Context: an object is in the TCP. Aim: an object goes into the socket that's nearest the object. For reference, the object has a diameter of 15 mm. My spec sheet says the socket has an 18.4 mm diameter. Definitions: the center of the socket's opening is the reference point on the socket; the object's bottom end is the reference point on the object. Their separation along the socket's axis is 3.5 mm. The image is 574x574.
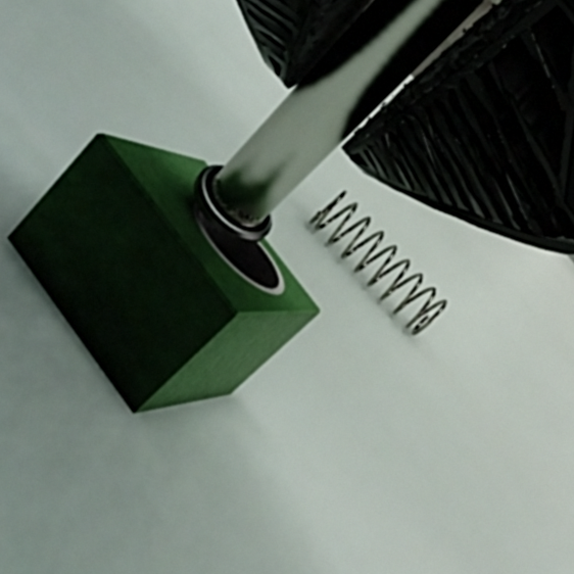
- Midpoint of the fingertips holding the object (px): [333, 103]
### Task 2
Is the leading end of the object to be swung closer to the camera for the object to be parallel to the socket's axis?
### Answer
Yes
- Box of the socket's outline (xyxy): [199, 206, 278, 288]
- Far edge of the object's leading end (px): [248, 189]
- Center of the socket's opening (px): [240, 247]
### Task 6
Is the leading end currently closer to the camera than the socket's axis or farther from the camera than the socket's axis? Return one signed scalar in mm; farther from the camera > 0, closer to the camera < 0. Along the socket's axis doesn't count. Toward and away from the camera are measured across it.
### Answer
0.5
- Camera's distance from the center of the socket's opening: 16.6 cm
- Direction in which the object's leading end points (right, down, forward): [-0.60, 0.45, 0.66]
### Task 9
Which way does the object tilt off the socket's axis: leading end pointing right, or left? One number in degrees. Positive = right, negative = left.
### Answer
0
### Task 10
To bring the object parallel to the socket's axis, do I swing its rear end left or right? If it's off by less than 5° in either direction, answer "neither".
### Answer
neither
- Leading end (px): [230, 207]
